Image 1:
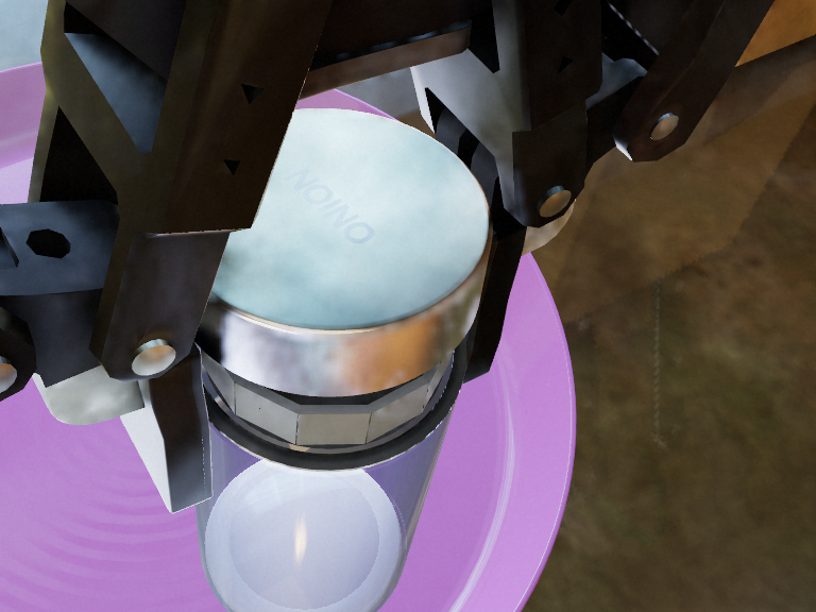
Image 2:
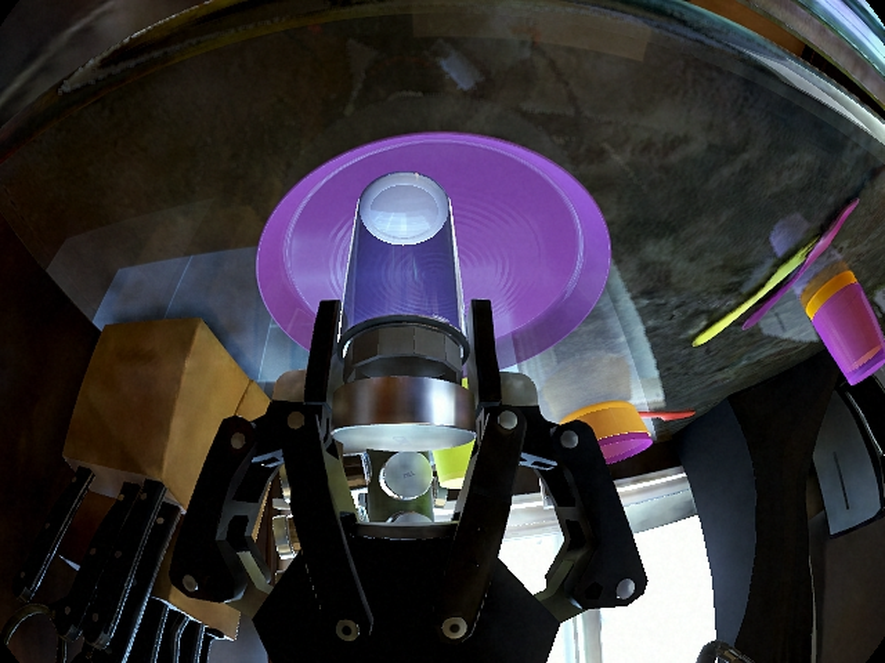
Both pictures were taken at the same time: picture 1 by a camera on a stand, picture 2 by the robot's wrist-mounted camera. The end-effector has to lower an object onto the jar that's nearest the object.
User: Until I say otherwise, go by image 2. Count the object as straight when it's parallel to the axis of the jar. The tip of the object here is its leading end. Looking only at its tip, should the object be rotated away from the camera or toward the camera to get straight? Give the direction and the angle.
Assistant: Away from the camera, 7°
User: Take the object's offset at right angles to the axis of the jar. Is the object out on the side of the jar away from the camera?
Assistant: Yes
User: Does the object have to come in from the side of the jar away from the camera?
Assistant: Yes
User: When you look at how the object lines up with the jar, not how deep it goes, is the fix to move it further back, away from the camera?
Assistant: No
